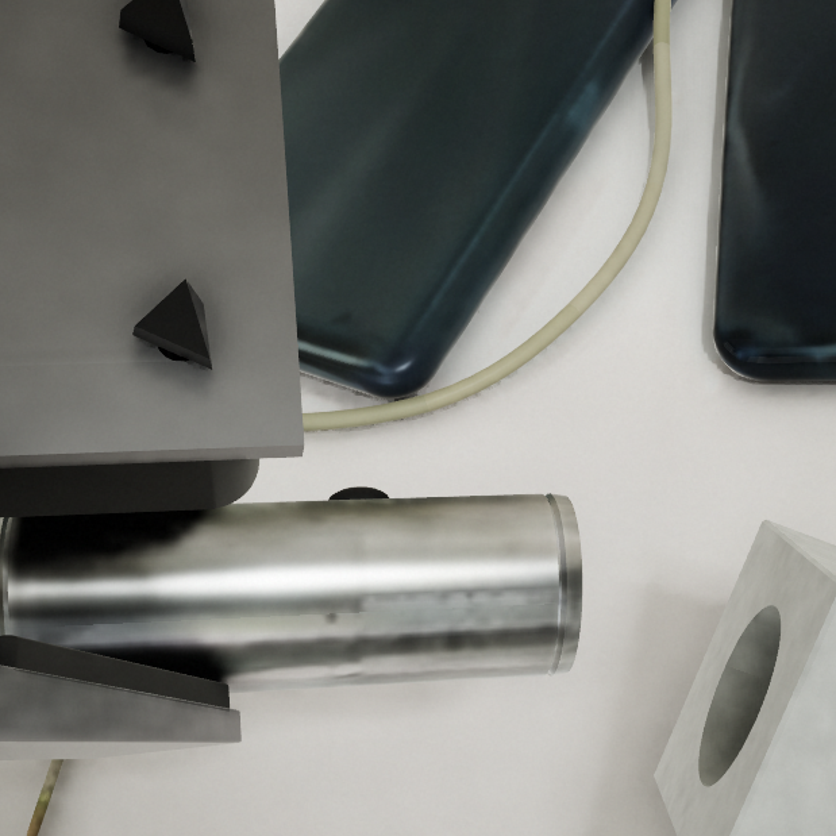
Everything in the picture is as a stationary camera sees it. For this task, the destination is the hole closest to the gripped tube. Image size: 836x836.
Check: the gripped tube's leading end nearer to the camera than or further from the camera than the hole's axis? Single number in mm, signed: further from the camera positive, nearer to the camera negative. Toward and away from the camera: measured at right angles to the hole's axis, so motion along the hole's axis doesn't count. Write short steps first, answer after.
Leading end at [564, 584], hole at [738, 695]
Gap along the axis ≈ 25.8 mm
Pushed straight in, it lands at [752, 653]
Its miss has a component of 1.2 px further from the camera
Scale that way ≈ 2.24 px/mm
Offset = 1.2 / 2.24 = 0.5 mm
=> 0.5

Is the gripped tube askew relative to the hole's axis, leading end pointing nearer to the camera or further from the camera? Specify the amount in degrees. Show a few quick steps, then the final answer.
If it were straight, the gripped tube would be seen about 82° from end-on
It's seen about 77° from end-on
Its back end leans 82 - 77 = 5° nearer to the camera, so its leading end points further from the camera
=> Further, 5°

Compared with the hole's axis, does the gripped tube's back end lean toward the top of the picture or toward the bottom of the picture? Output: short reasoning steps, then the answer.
Leading end at [564, 584]
50 mm back along its center line: [164, 595]
If it were straight, that would be at [190, 448]
The difference has a component of 146.1 px toward the bottom of the picture
At about 8.1 px/mm, that's 146.1 / 8.1 = 18.0 mm
Its back end leans asin(18.0 / 50) = 21° that way, so its leading end points toward the top of the picture
=> Down
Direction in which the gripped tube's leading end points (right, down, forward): [0.99, -0.03, 0.14]
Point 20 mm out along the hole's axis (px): [592, 643]
